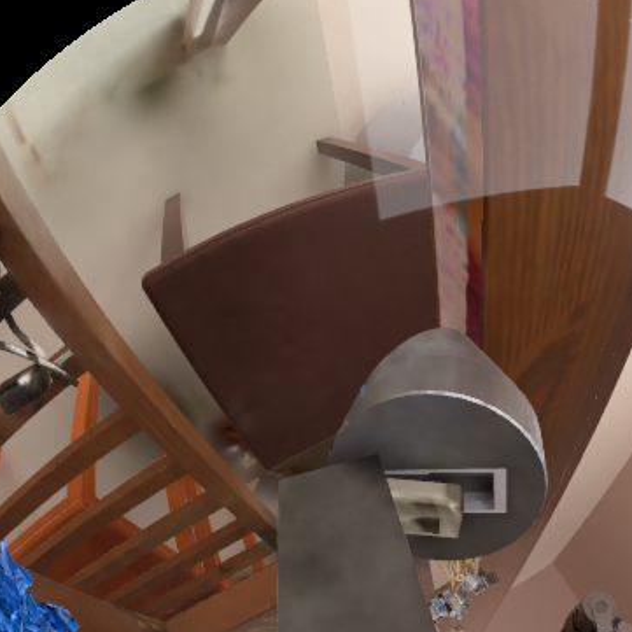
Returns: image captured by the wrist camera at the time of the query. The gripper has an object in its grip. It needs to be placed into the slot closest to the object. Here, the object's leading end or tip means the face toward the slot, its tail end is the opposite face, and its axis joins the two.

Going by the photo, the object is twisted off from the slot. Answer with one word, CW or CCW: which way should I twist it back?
CCW
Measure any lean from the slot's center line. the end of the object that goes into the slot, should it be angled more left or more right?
right
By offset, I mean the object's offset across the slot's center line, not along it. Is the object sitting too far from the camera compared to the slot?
Yes
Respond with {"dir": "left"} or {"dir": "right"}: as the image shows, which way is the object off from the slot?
{"dir": "left"}
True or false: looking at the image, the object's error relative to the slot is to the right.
False
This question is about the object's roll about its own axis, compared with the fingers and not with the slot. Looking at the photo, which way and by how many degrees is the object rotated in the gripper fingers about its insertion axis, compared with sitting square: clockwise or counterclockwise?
clockwise, 9.5°
